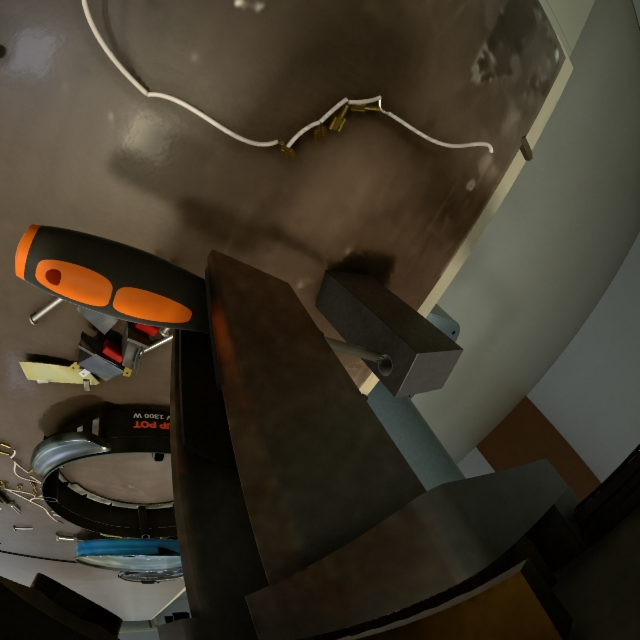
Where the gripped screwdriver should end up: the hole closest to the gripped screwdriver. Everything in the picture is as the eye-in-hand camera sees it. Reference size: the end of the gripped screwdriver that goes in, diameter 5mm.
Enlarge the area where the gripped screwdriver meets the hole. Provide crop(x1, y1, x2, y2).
crop(320, 310, 420, 410)
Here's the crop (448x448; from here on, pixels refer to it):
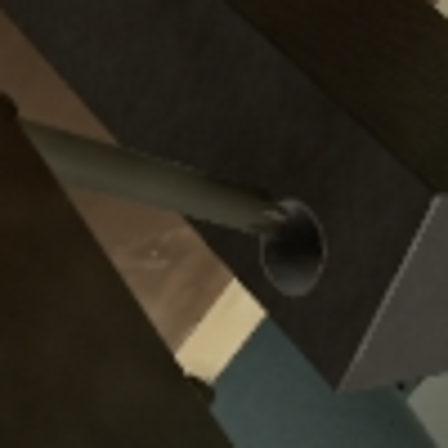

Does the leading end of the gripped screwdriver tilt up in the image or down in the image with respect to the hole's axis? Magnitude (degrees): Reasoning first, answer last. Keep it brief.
Leading end at (285, 218)
30 mm back along its center line: (109, 169)
If it were straight, that would be at (62, 234)
The difference has a component of 59.5 px up in the image
At about 10.06 px/mm, that's 59.5 / 10.06 = 5.9 mm
Its tail end leans asin(5.9 / 30) = 11° that way, so its leading end points down in the image
So: 11° down

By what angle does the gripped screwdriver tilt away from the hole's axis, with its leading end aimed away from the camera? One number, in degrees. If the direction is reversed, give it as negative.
14

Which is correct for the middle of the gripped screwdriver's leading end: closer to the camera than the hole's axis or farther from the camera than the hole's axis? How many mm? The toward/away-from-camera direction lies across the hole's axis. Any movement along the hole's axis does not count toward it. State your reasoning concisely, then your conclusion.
Leading end at (285, 218), hole at (291, 247)
Gap along the axis ≈ 4.1 mm
Pushed straight in, it lands at (311, 216)
Its miss has a component of 22.1 px closer to the camera
Scale that way ≈ 5.8 px/mm
Offset = 22.1 / 5.8 = 3.8 mm
So: 3.8 mm closer
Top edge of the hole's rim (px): (288, 203)
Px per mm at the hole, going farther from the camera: 5.7
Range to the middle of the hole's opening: 16.9 cm
